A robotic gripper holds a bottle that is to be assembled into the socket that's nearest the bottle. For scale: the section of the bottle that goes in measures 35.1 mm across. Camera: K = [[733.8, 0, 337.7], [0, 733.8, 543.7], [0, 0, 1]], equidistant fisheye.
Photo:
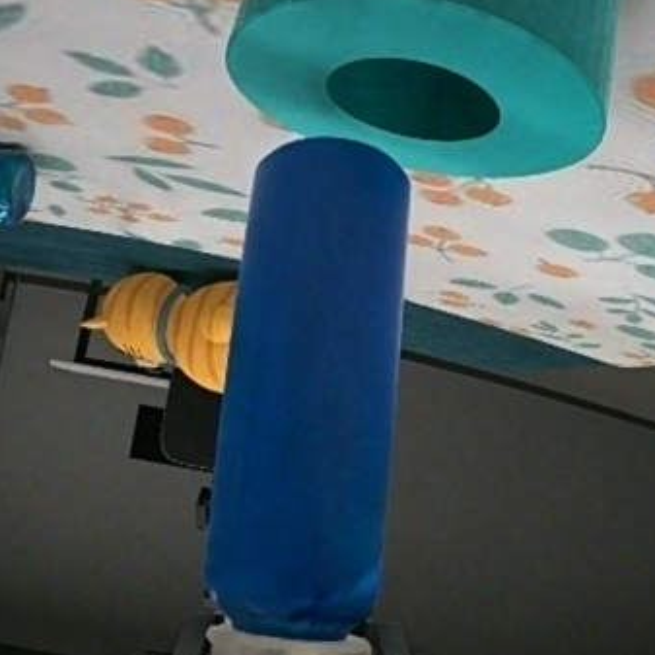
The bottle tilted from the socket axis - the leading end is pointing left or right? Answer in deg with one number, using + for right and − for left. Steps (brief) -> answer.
Leading end at (333, 173)
50 mm back along its center line: (311, 383)
If it were straight, that would be at (285, 386)
The difference has a component of 25.2 px right
At about 4.73 px/mm, that's 25.2 / 4.73 = 5.3 mm
Its tail end leans asin(5.3 / 50) = 6° that way, so its leading end points left
Final answer: -6
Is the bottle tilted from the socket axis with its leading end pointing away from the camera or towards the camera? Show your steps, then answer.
If it were straight, the bottle would be seen about 70° from end-on
It's seen about 59° from end-on
Its tail end leans 70 - 59 = 11° towards the camera, so its leading end points away from the camera
Final answer: Away
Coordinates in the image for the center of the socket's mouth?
(412, 102)
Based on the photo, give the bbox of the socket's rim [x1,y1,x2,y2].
[325, 57, 500, 141]
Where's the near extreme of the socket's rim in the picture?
(426, 62)
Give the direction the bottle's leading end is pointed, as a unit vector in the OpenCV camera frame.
[0.09, -1.00, 0.03]
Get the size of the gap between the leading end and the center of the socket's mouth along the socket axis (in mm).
22.3
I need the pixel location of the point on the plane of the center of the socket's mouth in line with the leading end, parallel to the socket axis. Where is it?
(353, 90)
